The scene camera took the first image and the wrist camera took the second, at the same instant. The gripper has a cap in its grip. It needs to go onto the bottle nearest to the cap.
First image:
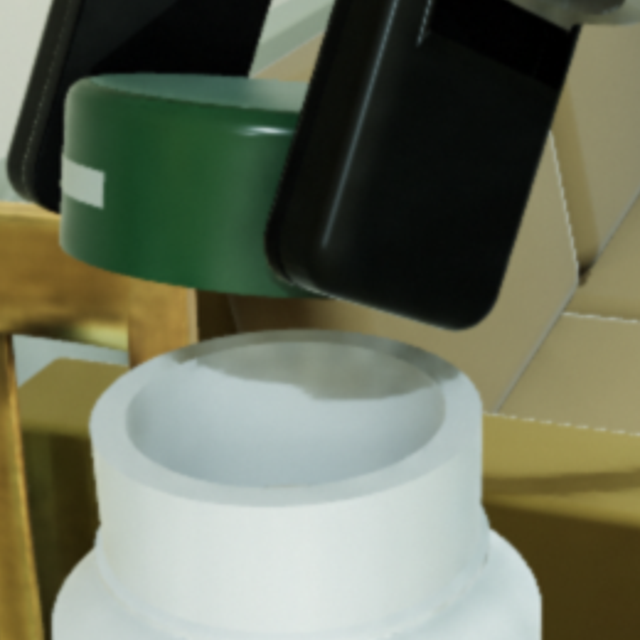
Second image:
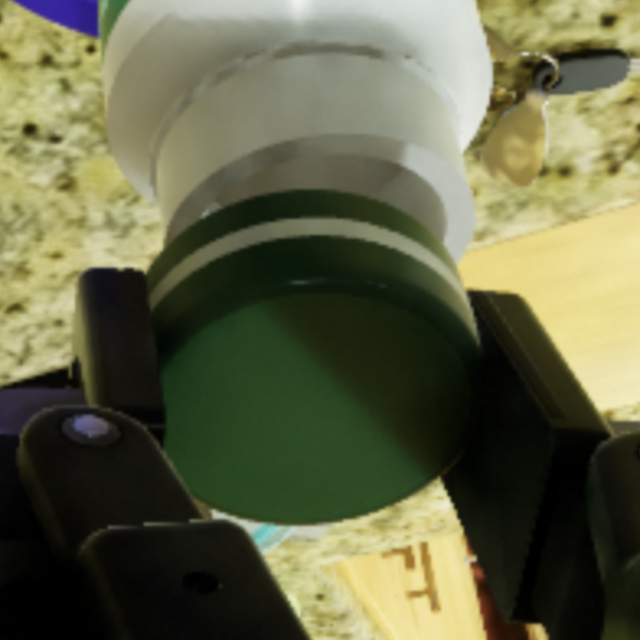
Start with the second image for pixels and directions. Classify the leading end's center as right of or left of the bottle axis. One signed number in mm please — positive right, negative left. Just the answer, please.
-4.0

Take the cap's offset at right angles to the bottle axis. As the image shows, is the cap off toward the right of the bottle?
No

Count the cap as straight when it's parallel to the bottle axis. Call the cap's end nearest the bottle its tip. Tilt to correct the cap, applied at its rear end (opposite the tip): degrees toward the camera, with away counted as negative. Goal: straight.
-13.0°

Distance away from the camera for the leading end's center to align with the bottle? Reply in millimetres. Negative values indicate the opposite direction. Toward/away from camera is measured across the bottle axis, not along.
3.0

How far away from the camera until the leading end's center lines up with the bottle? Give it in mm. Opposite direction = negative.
3.0
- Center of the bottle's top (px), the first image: (284, 408)
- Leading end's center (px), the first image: (261, 254)
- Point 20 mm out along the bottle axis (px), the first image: (274, 211)
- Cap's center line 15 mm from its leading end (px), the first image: (274, 94)
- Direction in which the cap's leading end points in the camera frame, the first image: [-0.08, 0.96, 0.28]
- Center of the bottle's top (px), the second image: (317, 242)
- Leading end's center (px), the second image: (295, 324)
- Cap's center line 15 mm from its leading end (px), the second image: (308, 414)
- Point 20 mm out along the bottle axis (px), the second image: (339, 375)
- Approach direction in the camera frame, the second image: [-0.01, -0.81, 0.59]
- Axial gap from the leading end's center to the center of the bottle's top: 14.1 mm
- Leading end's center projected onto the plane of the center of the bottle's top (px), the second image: (281, 232)
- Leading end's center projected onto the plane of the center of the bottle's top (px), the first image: (269, 387)
